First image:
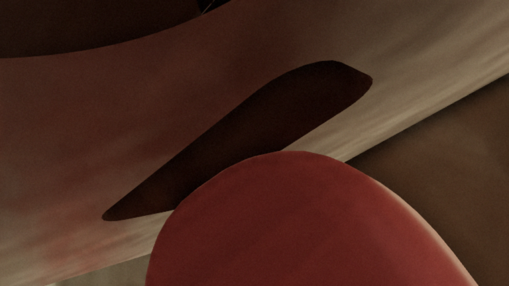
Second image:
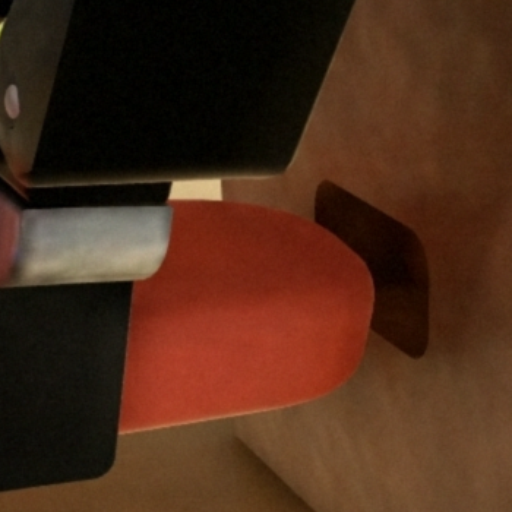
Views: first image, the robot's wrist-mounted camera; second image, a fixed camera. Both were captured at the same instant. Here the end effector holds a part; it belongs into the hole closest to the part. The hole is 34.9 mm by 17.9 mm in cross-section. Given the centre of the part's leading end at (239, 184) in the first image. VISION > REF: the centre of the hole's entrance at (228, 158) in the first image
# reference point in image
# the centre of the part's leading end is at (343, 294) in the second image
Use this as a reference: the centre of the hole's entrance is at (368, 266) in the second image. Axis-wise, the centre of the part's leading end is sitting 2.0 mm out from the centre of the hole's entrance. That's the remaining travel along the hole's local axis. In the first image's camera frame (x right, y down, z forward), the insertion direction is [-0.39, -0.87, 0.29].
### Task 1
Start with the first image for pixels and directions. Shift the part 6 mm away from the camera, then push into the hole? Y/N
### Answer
No. That move goes the wrong way. Swing the part's rear end 9.7° away from the camera, pivoting on its leading end. Turn it 10.4° counterclockwise, as seen from its rear end. Move the part 6 mm toward the camera. Then guide it straight in.

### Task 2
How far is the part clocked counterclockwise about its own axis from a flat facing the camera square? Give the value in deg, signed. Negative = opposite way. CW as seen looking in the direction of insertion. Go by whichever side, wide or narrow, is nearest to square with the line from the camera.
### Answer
27.7
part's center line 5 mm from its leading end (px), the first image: (253, 219)
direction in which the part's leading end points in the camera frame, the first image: [-0.38, -0.81, 0.45]
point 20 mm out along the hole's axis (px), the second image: (232, 289)
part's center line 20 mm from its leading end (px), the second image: (215, 303)
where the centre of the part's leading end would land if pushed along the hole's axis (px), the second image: (356, 291)
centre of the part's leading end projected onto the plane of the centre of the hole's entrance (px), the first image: (233, 170)

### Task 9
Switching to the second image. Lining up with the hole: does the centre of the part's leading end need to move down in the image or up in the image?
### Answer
up

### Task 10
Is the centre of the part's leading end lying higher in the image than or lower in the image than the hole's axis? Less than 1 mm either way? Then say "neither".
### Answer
lower

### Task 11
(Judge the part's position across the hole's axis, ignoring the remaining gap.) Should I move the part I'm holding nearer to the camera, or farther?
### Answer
I should move it nearer.

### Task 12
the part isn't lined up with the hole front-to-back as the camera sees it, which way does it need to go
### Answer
forward, toward the camera
